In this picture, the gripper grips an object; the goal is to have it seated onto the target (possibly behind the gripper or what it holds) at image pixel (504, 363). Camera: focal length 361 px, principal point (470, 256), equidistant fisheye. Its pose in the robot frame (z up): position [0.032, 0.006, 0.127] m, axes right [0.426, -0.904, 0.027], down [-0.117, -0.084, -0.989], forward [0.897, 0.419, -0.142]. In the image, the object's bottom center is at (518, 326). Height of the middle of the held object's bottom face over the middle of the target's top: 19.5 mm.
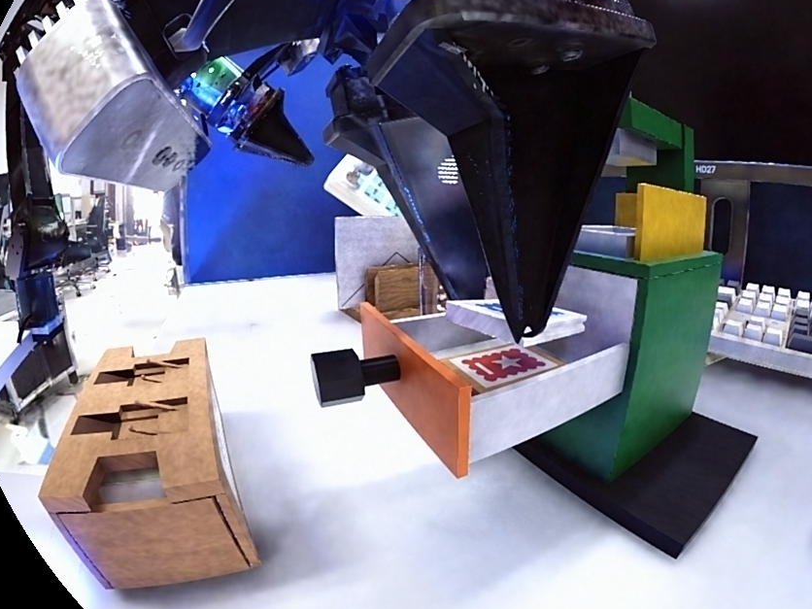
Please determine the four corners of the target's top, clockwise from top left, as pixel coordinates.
(437, 358), (521, 341), (570, 365), (480, 394)
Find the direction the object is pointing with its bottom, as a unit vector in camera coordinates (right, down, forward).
[-0.15, 0.99, 0.04]
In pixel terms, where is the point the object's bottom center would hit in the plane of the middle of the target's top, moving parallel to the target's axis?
(515, 377)
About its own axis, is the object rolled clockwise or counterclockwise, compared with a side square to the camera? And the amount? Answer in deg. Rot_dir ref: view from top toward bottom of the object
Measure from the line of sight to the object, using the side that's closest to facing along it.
Clockwise, 32.1°
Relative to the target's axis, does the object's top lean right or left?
Right
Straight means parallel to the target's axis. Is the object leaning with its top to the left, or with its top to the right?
Top to the right
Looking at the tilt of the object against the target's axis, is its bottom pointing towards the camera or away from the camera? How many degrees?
Towards, 6.7°
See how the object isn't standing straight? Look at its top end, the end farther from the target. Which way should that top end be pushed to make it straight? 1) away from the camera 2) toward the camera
2
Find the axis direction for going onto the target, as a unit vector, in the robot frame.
[0.00, 0.00, -1.00]
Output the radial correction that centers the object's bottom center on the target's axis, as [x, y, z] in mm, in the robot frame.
[9.3, 7.6, 0.0]
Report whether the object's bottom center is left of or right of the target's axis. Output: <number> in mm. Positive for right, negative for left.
4
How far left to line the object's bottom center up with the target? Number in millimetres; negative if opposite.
4
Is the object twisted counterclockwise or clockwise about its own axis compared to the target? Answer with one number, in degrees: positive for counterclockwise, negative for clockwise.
16.9
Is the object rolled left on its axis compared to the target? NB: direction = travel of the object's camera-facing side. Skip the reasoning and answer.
No
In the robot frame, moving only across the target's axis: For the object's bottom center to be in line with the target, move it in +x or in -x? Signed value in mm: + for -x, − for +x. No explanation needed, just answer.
-9
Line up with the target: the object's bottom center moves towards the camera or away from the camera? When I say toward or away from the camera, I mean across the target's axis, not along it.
Away
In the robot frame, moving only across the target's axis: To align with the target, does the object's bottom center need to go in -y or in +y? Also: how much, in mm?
+y, 8 mm
